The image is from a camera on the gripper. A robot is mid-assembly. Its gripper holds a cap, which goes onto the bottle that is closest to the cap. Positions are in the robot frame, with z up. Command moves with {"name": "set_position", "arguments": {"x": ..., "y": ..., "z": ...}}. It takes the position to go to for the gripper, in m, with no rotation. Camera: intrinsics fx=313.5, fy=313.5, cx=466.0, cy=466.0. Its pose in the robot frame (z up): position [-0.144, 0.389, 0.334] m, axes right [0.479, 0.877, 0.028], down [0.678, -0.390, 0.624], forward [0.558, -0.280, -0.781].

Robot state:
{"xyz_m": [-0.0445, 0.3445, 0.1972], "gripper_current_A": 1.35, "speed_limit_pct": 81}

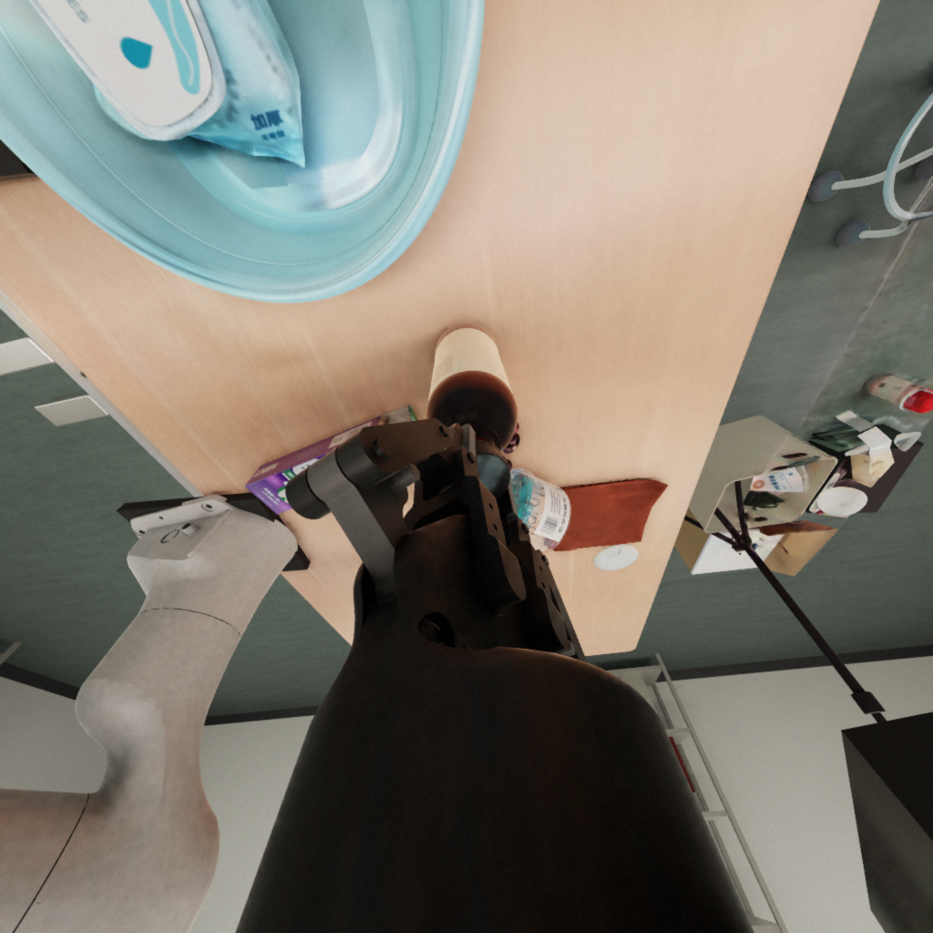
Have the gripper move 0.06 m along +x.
{"name": "set_position", "arguments": {"x": 0.0155, "y": 0.3445, "z": 0.1972}}

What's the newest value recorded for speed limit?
81%

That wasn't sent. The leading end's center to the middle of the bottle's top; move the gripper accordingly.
{"name": "set_position", "arguments": {"x": -0.0399, "y": 0.3423, "z": 0.1725}}
